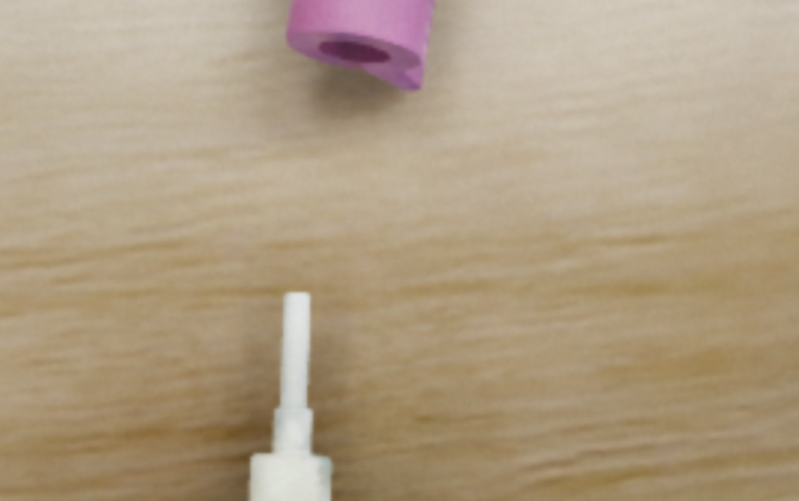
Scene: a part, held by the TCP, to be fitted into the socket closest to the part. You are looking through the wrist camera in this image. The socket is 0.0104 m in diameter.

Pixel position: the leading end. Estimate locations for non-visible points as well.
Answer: (297, 296)
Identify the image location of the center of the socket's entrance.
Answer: (353, 52)
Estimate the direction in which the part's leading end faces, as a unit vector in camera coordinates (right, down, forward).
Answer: [0.03, -0.98, 0.20]
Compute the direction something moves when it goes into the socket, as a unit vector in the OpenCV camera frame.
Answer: [0.15, -0.99, -0.05]
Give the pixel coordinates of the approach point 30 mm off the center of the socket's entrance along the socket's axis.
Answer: (320, 266)
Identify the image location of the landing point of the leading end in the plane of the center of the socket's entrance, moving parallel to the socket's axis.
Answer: (334, 53)
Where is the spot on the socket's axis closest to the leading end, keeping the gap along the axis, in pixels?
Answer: (316, 298)
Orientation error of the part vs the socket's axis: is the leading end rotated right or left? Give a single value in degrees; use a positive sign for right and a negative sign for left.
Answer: -6
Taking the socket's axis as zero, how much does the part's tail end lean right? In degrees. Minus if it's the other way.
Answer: 6
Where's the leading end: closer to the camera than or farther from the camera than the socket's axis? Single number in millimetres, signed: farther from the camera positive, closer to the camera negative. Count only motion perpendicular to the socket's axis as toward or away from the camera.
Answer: 2.3
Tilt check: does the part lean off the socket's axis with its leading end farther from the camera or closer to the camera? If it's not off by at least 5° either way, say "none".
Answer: farther
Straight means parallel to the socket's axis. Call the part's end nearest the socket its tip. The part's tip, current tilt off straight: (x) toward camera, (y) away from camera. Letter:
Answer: y
